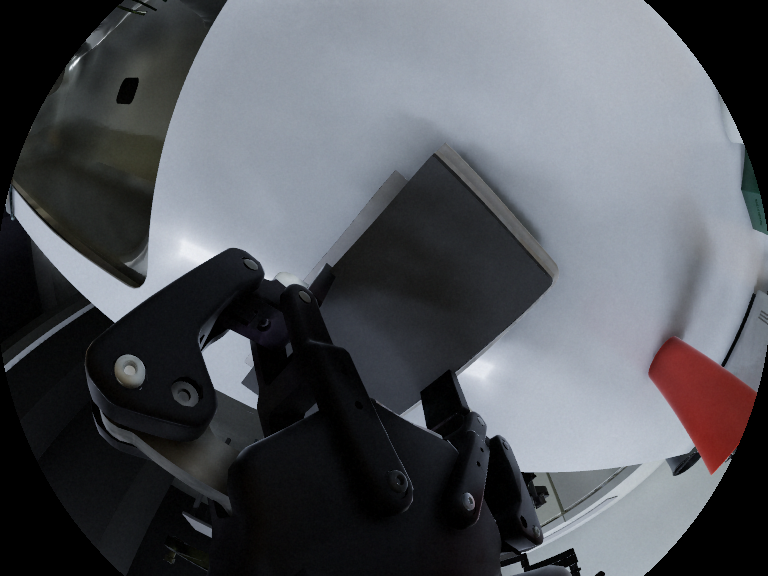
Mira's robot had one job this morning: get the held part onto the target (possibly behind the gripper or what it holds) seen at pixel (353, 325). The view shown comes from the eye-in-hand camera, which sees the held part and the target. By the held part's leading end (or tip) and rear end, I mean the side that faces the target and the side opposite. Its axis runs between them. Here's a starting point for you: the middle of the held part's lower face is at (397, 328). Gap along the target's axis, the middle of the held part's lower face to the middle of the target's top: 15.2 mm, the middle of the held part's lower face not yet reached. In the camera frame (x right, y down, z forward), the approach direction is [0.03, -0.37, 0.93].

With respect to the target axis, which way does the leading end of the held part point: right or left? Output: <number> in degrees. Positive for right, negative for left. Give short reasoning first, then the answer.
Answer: Leading end at (397, 328)
20 mm back along its center line: (398, 348)
If it were straight, that would be at (397, 348)
The difference has a component of 0.9 px right
At about 2.02 px/mm, that's 0.9 / 2.02 = 0.4 mm
Its rear end leans asin(0.4 / 20) = 1° that way, so its leading end points left
Answer: -1
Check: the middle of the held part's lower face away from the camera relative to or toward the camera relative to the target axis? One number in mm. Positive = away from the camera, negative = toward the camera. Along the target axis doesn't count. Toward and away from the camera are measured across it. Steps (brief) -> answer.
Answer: Leading end at (397, 328), target at (353, 325)
Gap along the axis ≈ 15.2 mm
Pushed straight on, it lands at (396, 315)
Its miss has a component of 15.0 px toward the camera
Scale that way ≈ 1.41 px/mm
Offset = 15.0 / 1.41 = 10.6 mm
Answer: -10.6
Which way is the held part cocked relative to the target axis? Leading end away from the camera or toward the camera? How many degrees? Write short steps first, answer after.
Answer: Leading end at (397, 328)
20 mm back along its center line: (398, 348)
If it were straight, that would be at (397, 348)
The difference has a component of 0.5 px toward the camera
At about 1.66 px/mm, that's 0.5 / 1.66 = 0.3 mm
Its rear end leans asin(0.3 / 20) = 1° that way, so its leading end points away from the camera
Answer: away, 1°
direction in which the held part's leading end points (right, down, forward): [0.00, -0.36, 0.93]
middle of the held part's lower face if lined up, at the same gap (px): (350, 338)
